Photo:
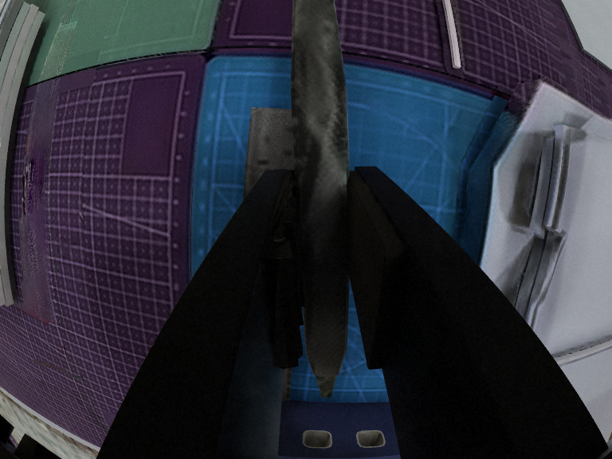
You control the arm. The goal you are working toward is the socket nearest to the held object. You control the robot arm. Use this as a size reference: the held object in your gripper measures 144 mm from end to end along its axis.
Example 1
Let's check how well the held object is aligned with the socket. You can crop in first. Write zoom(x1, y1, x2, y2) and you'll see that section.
zoom(260, 249, 470, 459)
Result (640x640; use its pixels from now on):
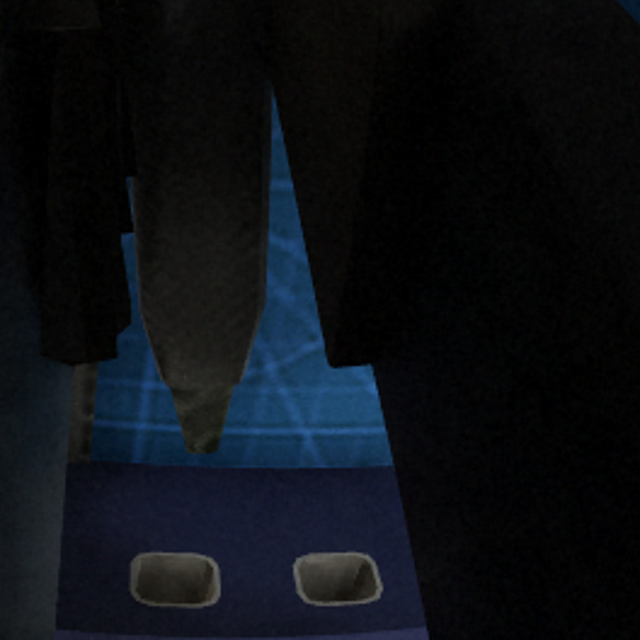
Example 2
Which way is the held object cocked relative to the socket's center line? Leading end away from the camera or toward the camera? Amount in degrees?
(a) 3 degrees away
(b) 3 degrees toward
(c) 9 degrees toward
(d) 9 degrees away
d
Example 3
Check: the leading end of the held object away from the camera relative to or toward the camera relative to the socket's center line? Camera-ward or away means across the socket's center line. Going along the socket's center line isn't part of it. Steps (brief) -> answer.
Leading end at (202, 452), socket at (175, 579)
Gap along the axis ≈ 31.7 mm
Pushed straight in, it lands at (175, 588)
Its miss has a component of 9.1 px toward the camera
Scale that way ≈ 4.72 px/mm
Offset = 9.1 / 4.72 = 1.9 mm
Answer: toward
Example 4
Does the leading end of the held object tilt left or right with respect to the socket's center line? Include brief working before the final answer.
Leading end at (202, 452)
50 mm back along its center line: (197, 135)
If it were straight, that would be at (257, 109)
The difference has a component of 53.7 px left
At about 9.64 px/mm, that's 53.7 / 9.64 = 5.6 mm
Its tail end leans asin(5.6 / 50) = 6° that way, so its leading end points right
Answer: right
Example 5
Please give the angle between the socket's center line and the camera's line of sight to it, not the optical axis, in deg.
38 degrees
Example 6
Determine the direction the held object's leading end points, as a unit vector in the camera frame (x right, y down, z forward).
[0.05, 0.96, 0.29]
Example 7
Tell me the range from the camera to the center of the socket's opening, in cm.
14.3 cm
